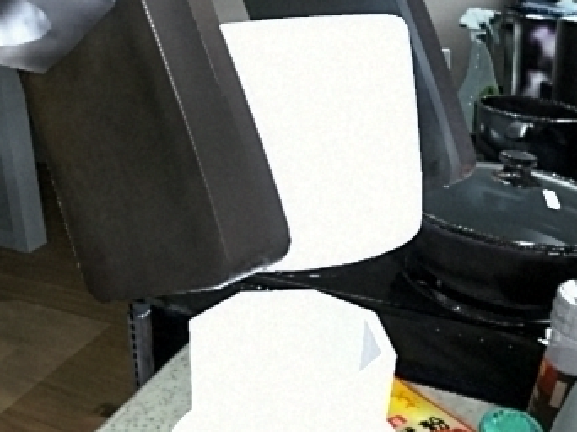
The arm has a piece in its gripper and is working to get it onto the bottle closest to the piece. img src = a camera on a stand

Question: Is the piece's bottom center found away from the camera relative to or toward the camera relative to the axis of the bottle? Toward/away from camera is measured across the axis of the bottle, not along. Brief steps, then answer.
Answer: Bottom at (277, 224), bottle at (289, 337)
Gap along the axis ≈ 14.0 mm
Pushed straight on, it lands at (275, 333)
Its miss has a component of 2.9 px away from the camera
Scale that way ≈ 4.32 px/mm
Offset = 2.9 / 4.32 = 0.7 mm
Answer: away

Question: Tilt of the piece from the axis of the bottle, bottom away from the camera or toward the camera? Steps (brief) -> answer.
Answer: If it were straight, the piece would be seen about 69° from end-on
It's seen about 73° from end-on
Its top leans 73 - 69 = 4° away from the camera, so its bottom points toward the camera
Answer: toward

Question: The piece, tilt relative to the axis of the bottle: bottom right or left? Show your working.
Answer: Bottom at (277, 224)
20 mm back along its center line: (262, 41)
If it were straight, that would be at (273, 42)
The difference has a component of 11.0 px left
At about 9.71 px/mm, that's 11.0 / 9.71 = 1.1 mm
Its top leans asin(1.1 / 20) = 3° that way, so its bottom points right
Answer: right

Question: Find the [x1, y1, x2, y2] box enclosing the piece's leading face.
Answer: [136, 190, 419, 275]
